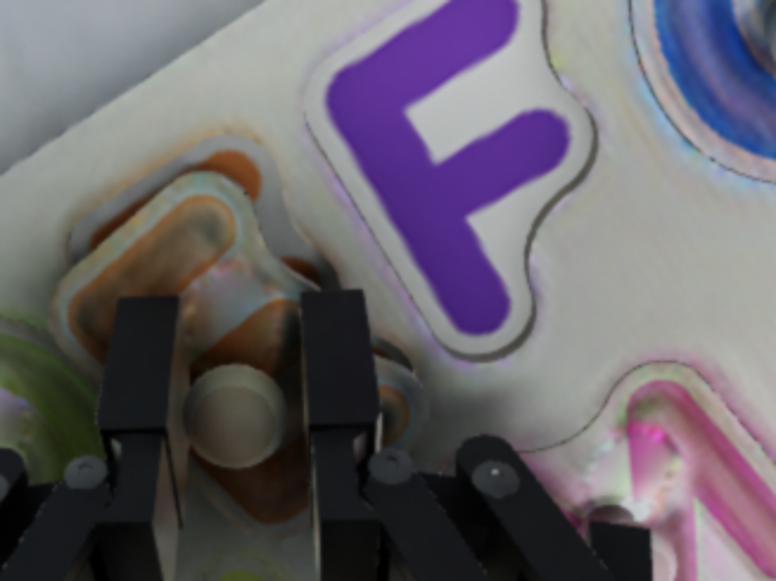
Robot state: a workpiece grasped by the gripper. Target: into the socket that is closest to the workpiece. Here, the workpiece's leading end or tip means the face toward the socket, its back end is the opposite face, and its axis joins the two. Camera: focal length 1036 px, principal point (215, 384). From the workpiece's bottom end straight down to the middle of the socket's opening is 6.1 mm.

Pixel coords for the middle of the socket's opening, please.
(242, 321)
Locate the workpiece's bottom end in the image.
(240, 359)
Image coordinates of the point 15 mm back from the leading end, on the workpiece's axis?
(235, 398)
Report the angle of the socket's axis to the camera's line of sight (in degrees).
22 degrees
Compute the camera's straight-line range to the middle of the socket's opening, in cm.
13.8 cm
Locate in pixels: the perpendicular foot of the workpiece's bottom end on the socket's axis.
(239, 339)
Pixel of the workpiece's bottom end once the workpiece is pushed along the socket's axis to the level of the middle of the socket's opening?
(242, 341)
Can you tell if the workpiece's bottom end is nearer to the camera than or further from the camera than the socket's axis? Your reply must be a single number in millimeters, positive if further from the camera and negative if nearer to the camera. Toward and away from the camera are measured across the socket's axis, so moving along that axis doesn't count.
2.8
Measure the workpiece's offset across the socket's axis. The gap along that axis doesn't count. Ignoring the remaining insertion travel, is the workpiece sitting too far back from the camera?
Yes.
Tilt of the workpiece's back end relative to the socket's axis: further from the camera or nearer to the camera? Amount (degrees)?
Nearer, 7 degrees
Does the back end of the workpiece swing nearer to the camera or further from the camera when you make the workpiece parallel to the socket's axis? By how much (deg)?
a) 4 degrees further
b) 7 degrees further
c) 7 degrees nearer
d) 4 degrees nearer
b
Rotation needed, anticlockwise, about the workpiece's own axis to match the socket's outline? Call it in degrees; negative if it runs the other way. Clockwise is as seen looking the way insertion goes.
-8
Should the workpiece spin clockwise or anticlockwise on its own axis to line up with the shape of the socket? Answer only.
Clockwise
